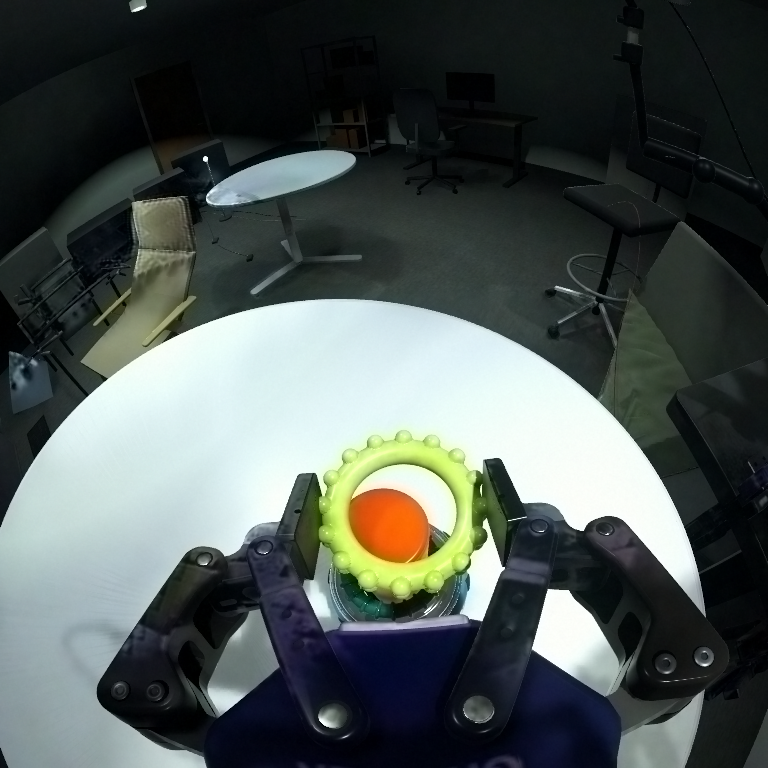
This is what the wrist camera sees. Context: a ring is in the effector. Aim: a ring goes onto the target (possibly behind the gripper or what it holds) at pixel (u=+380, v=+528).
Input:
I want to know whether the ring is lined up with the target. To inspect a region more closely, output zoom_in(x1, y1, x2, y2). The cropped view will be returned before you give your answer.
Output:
zoom_in(280, 380, 540, 640)
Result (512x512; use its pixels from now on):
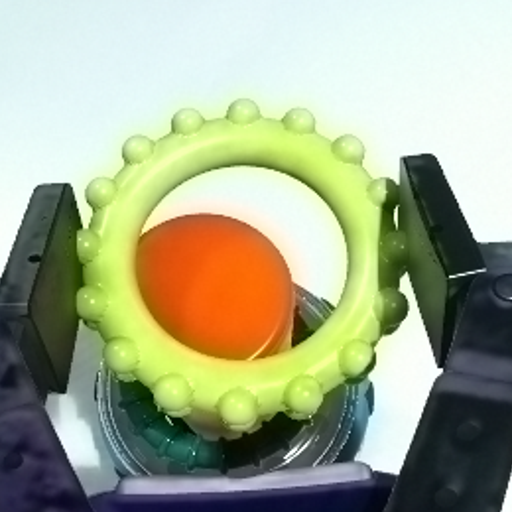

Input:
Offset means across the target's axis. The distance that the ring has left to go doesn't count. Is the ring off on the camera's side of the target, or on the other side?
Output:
the other side

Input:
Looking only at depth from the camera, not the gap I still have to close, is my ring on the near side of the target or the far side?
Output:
It's on the far side.

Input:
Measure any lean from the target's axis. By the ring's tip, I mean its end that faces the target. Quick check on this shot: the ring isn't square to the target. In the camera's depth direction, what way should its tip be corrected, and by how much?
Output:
Toward the camera, 4°
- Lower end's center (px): [242, 269]
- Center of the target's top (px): [198, 292]
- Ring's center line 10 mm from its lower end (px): [240, 254]
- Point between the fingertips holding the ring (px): [236, 191]
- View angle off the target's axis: 20 degrees
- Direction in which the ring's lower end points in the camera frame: [0.08, 0.60, 0.80]
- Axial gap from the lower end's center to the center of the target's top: 5.6 mm
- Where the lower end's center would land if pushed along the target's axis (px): [243, 278]
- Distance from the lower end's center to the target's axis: 10.0 mm
